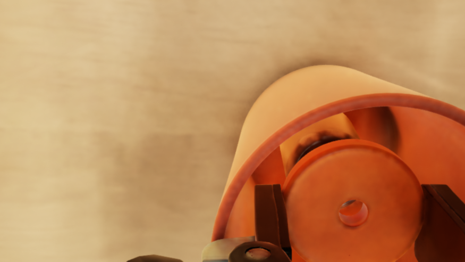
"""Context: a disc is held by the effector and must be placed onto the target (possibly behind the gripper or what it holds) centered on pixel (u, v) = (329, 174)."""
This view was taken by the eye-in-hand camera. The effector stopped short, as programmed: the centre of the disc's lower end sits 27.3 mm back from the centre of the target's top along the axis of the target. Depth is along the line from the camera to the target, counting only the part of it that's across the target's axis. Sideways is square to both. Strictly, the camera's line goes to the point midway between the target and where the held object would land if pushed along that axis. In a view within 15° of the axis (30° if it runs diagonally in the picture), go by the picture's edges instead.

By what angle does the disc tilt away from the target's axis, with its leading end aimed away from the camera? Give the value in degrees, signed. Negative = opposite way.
1

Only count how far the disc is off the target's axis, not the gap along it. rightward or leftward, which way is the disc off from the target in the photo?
rightward

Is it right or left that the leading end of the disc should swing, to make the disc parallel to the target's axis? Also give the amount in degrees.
Right, 1°

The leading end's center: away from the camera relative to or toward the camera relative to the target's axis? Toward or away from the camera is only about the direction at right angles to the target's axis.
Toward

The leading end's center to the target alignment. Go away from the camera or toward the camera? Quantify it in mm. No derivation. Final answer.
Away, 2.3 mm

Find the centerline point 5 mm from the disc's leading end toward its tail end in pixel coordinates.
(352, 209)

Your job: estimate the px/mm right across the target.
3.2

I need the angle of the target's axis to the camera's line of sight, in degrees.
24°

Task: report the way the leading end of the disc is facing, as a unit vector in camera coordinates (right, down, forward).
[-0.04, -0.25, 0.97]

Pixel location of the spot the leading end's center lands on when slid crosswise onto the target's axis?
(344, 211)

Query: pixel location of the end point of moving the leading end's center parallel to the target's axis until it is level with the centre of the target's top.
(332, 165)
